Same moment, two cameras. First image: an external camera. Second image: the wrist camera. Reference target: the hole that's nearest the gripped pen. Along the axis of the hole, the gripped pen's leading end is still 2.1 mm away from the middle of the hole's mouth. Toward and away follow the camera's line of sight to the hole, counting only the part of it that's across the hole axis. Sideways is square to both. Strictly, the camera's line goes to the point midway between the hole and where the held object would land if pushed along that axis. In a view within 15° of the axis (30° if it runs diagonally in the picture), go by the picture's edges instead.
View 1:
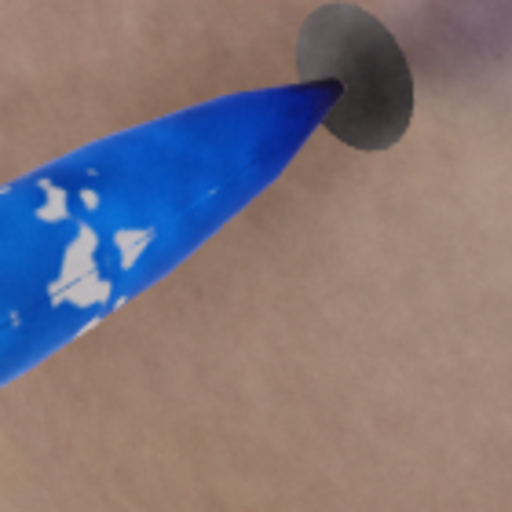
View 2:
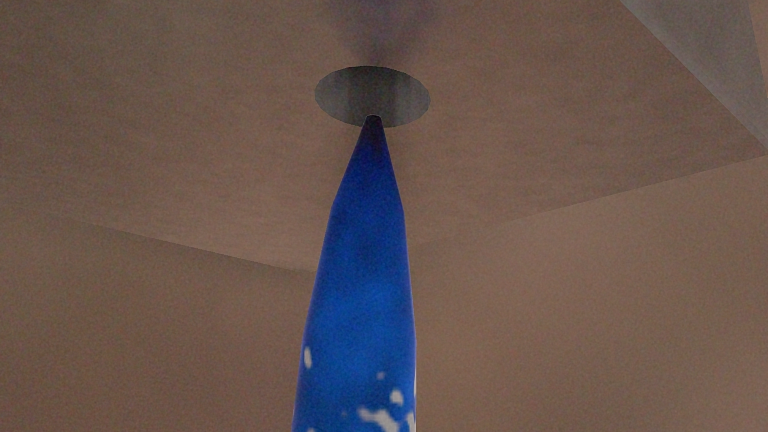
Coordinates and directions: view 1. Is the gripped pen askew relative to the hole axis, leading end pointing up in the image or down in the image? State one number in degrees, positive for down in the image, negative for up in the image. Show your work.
Leading end at [337, 86]
30 mm back along its center line: [29, 265]
If it were straight, that would be at [24, 236]
The difference has a component of 28.7 px down in the image
At about 15.71 px/mm, that's 28.7 / 15.71 = 1.8 mm
Its tail end leans asin(1.8 / 30) = 3° that way, so its leading end points up in the image
Answer: -3

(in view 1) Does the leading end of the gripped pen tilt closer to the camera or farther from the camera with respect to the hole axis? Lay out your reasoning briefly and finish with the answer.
If it were straight, the gripped pen would be seen about 48° from end-on
It's seen about 49° from end-on
Its tail end leans 49 - 48 = 1° farther from the camera, so its leading end points closer to the camera
Answer: closer

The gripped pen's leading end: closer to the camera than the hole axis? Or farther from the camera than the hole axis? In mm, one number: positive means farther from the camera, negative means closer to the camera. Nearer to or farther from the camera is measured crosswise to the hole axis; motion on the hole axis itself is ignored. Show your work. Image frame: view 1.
View 1: leading end at [337, 86], hole at [353, 77]
View 2: leading end at [373, 117], hole at [372, 100]
Let g be the gap along the axis, d the offset away from view 1's camera, and s the offset downward in view 1
s ≈ 0.1 mm
In view 1 it looks 1.4 mm out along the axis: 0.73 g + 0.68 d = 1.4
In view 2 it looks 0.2 mm across the axis (right is positive): -0.89 d + 0.46 s = 0.2
Solving: g = 2.1 mm, d = -0.2 mm
Answer: -0.2

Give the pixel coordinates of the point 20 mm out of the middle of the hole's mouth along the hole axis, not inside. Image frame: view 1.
[160, 169]

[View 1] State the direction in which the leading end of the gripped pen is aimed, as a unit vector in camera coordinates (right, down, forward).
[0.66, -0.32, 0.68]

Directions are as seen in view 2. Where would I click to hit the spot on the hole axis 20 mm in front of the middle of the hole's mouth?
[359, 290]

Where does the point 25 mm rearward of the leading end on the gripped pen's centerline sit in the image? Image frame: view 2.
[356, 371]

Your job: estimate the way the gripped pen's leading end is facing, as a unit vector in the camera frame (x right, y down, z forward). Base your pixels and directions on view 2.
[0.06, -0.96, 0.27]

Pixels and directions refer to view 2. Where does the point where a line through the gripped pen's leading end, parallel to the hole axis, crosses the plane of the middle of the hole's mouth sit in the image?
[374, 100]

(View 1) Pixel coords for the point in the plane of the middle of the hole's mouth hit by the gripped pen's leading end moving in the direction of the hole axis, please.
[355, 77]
